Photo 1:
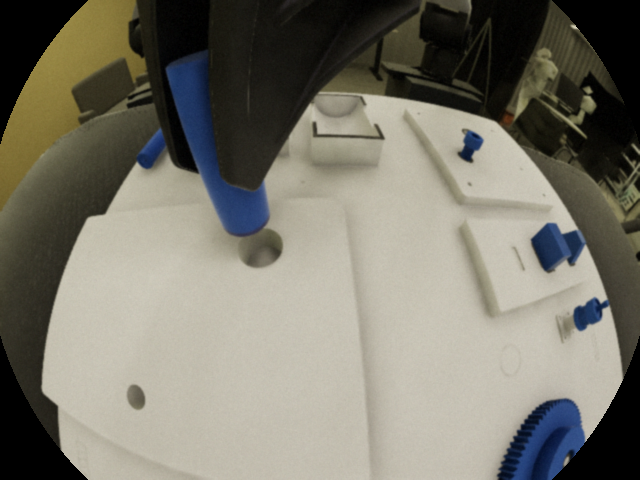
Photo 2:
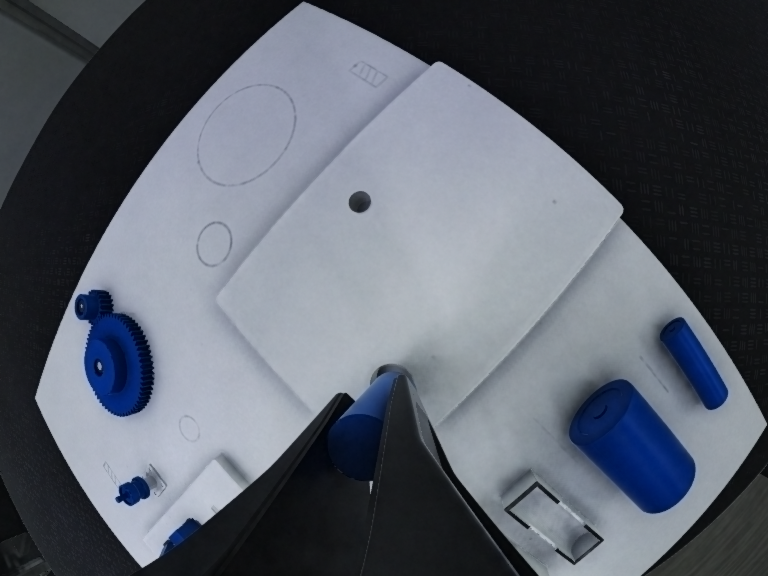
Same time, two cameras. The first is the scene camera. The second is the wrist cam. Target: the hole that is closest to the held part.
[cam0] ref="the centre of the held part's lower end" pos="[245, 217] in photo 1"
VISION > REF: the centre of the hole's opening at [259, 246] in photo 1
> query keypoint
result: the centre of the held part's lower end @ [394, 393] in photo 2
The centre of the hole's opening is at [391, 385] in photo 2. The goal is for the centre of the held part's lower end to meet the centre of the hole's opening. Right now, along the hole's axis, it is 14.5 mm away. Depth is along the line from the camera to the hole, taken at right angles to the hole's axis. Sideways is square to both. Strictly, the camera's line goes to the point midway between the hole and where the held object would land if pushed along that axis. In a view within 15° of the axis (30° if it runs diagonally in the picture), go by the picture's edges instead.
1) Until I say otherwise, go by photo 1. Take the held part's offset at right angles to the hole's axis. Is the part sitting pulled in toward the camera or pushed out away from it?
Pushed out away from the camera, 2.8 mm.
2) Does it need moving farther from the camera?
No.
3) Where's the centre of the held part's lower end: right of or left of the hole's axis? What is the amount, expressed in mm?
left, 1.2 mm
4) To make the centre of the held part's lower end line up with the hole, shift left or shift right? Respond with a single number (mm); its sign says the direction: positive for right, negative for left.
1.2
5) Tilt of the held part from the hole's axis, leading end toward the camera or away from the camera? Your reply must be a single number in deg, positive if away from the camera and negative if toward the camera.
0
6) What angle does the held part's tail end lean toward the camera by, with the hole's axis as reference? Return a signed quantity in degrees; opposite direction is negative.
0
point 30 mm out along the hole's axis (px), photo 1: [239, 185]
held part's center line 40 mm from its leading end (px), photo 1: [213, 94]
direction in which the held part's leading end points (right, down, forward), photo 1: [-0.05, 0.56, 0.83]
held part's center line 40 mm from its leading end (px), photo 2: [369, 434]
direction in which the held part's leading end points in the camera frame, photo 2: [0.17, 0.04, 0.98]
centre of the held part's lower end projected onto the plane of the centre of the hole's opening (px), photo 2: [399, 385]
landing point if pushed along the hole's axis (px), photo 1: [254, 242]
